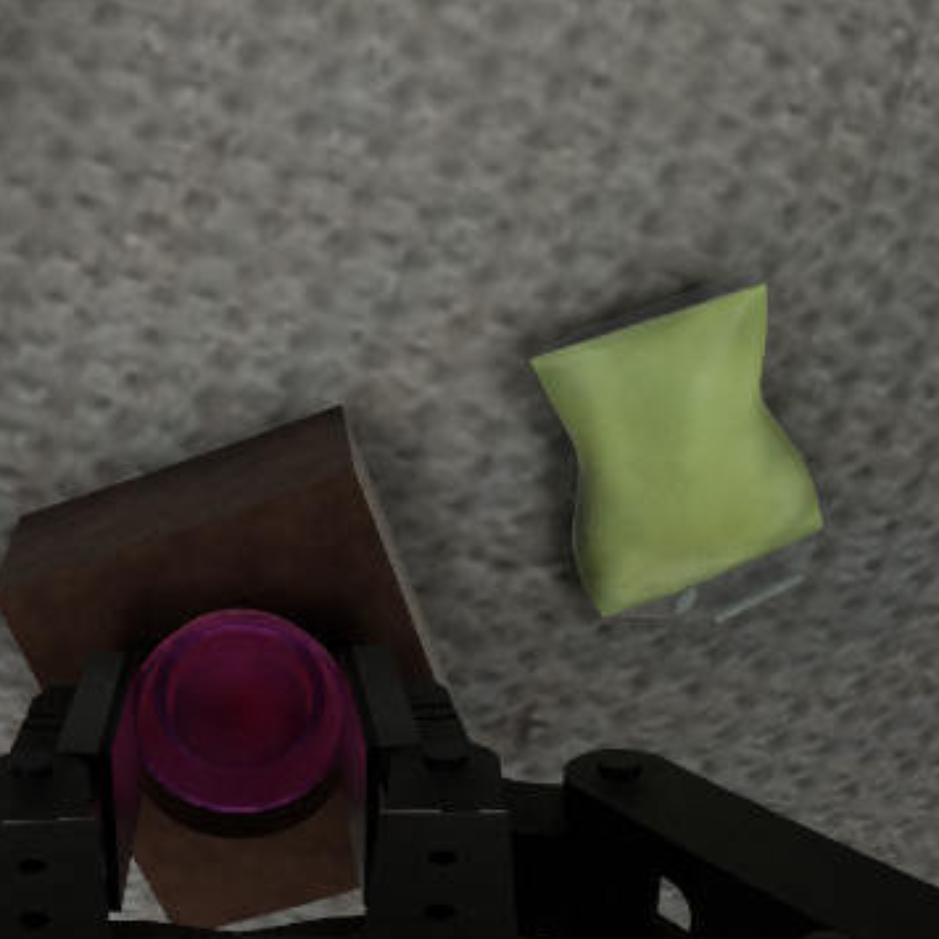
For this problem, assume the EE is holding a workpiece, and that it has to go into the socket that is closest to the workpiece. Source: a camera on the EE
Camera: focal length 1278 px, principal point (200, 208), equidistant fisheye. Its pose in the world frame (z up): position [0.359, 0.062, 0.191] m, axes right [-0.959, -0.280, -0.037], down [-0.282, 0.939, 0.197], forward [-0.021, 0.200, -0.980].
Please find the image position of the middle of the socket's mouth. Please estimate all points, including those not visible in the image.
(238, 759)
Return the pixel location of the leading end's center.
(239, 688)
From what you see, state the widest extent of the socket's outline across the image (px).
212 px
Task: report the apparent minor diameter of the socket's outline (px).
165 px
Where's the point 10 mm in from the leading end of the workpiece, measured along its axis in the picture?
(239, 717)
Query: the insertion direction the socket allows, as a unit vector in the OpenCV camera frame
[0.04, -0.20, 0.98]
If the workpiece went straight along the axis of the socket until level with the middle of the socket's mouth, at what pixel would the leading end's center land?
(240, 664)
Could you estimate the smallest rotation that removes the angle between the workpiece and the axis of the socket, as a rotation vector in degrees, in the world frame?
[-9, -2, 0]
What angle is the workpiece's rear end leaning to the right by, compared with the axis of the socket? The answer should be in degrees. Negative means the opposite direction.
1
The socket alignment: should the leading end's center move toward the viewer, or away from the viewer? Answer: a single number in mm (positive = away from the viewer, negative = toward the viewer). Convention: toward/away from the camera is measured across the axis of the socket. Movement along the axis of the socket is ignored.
17.8
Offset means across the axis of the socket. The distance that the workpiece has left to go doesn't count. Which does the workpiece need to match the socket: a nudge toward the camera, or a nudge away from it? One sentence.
It needs a nudge away from the camera.
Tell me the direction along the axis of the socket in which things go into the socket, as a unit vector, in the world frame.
[0.00, 0.00, -1.00]
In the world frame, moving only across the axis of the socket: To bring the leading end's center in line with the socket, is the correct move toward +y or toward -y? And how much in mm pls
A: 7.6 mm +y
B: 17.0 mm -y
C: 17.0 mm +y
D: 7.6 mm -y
C
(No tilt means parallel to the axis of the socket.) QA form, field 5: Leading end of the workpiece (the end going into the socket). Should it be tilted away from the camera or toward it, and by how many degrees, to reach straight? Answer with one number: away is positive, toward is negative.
-9°
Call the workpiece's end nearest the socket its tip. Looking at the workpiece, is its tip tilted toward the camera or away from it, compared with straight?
away
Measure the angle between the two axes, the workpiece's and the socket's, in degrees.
9°
